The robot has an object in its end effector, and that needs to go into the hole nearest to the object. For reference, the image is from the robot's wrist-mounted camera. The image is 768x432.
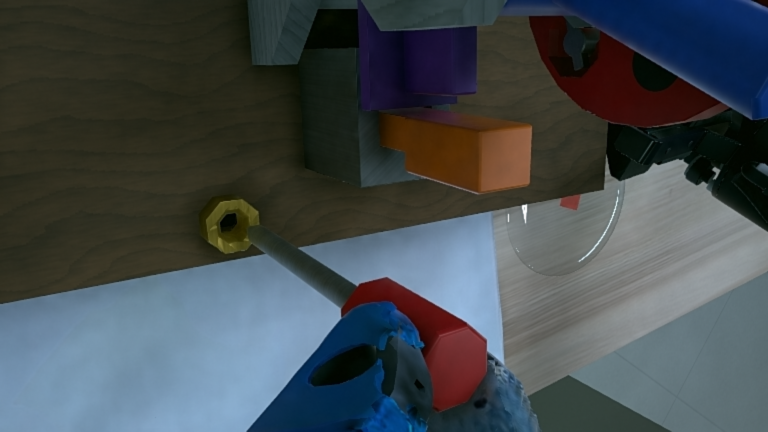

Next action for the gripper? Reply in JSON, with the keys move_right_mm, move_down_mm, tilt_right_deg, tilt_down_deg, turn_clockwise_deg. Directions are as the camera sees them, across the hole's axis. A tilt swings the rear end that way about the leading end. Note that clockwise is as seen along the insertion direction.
{"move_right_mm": -4.5, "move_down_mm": -1.2, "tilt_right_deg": 0, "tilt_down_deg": -1, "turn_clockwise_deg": 0}
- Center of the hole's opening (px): (233, 226)
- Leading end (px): (249, 229)
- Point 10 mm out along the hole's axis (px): (244, 234)
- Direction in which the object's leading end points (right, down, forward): [-0.51, -0.21, 0.83]
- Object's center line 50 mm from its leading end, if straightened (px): (321, 276)
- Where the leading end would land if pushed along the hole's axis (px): (248, 228)
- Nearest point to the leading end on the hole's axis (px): (235, 227)
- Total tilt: 0.6°
